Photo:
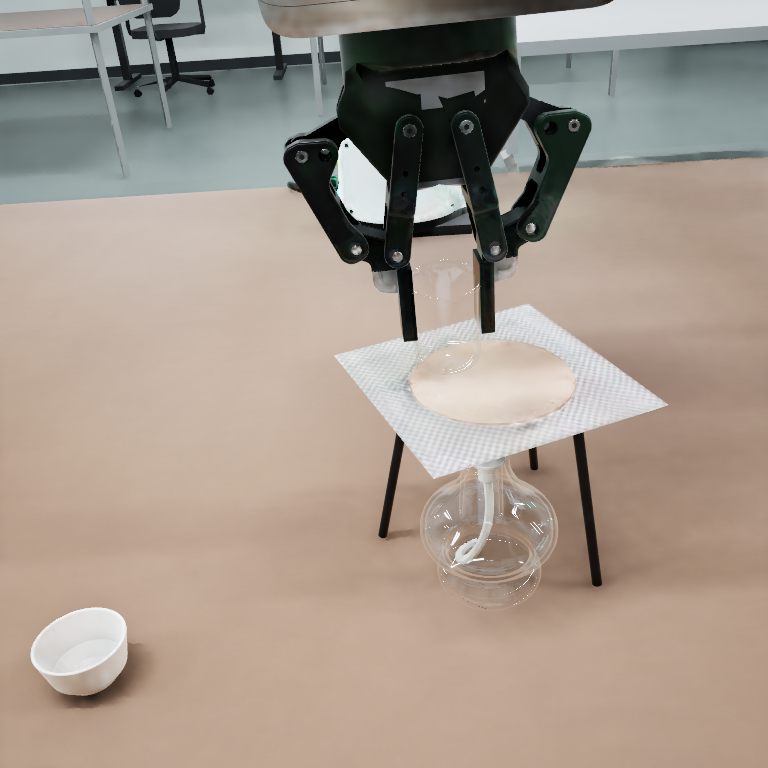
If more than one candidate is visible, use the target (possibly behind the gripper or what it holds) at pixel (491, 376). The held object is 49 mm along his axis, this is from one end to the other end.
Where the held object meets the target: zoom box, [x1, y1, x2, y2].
[240, 180, 640, 580]
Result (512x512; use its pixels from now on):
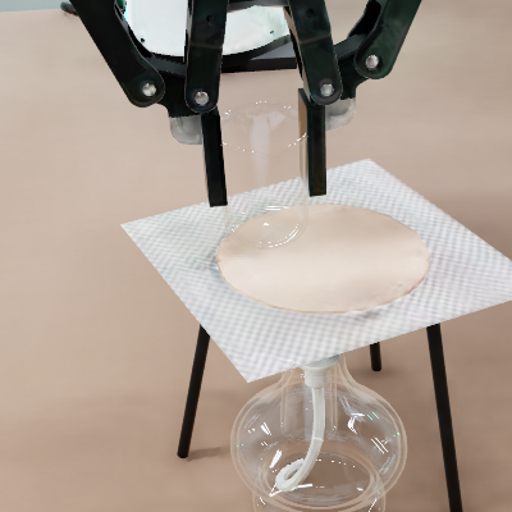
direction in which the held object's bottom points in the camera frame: [0.09, 0.80, 0.60]
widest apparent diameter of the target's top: 211 px
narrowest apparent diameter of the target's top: 107 px
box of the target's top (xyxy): [219, 202, 430, 309]
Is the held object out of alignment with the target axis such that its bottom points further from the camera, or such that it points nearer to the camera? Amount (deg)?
6° further
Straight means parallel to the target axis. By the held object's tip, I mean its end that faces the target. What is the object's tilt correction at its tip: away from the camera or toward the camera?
The tip needs 6° toward the camera.
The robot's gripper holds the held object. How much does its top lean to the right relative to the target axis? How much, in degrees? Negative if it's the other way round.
-1
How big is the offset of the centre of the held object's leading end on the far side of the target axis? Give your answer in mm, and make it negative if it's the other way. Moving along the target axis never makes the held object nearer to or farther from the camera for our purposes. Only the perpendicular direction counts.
10
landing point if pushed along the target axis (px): (266, 239)
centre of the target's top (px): (321, 251)
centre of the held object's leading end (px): (266, 230)
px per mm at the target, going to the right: 2.5
